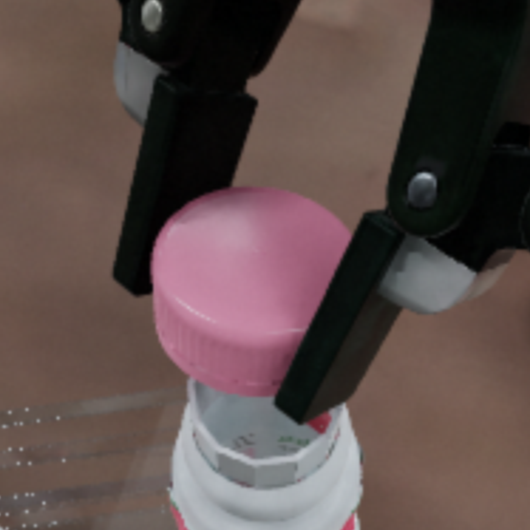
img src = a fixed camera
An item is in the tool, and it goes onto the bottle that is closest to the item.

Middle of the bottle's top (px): (265,392)
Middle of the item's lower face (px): (253,316)
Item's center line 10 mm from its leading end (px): (257,279)
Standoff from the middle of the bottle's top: 11 mm
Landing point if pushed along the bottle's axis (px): (254,346)
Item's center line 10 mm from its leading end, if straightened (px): (252,285)
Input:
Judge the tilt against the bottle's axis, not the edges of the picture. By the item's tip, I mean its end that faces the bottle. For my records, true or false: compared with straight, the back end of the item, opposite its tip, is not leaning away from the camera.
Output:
False
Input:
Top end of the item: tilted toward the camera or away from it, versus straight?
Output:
Away
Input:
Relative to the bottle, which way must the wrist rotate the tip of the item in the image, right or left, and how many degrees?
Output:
Right, 5.3 degrees
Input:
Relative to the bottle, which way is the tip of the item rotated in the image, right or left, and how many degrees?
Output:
Left, 5.3 degrees
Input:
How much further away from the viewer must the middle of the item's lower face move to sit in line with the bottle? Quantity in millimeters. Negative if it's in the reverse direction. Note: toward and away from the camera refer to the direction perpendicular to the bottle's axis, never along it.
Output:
-11
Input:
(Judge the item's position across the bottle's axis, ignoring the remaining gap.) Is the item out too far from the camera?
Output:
Yes
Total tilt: 10.0°
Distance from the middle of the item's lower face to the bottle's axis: 12 mm
